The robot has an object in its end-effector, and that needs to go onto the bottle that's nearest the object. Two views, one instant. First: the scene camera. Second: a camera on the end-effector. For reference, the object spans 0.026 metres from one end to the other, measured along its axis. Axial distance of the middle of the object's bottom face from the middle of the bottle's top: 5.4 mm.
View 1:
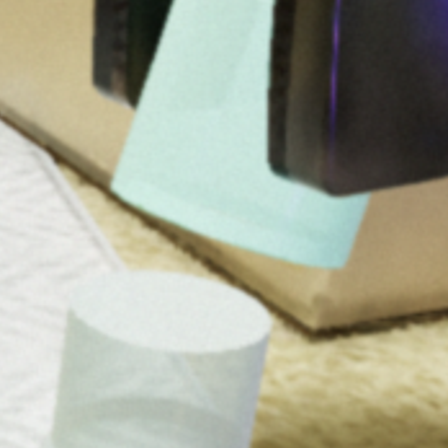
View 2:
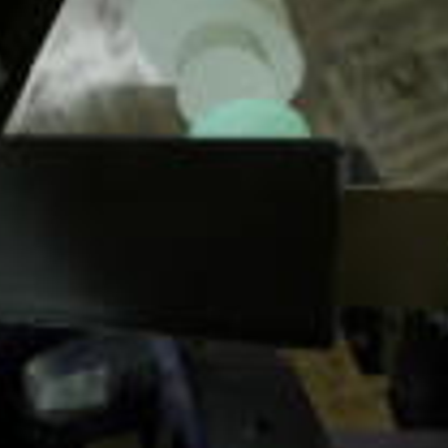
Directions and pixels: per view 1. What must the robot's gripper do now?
Tilt the object's back end 10° to the left and 12° nearer to the camera, pivoting on its leading end. Shift the object 3.8 mm to the left and 7.8 mm nearer to the camera. Then guide it straight on.
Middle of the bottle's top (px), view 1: [172, 309]
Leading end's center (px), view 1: [228, 228]
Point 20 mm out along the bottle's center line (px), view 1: [205, 88]
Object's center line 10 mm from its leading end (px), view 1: [264, 125]
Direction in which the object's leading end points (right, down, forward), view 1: [-0.34, 0.94, 0.06]
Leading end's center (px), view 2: [246, 144]
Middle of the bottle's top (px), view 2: [225, 92]
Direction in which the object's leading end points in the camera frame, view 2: [0.00, -0.67, 0.74]
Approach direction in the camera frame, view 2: [0.06, -0.45, 0.89]
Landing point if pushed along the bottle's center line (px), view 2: [243, 131]
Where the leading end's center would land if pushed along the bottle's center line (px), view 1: [220, 282]
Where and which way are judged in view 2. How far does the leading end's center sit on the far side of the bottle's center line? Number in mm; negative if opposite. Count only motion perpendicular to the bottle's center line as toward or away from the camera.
+8.5
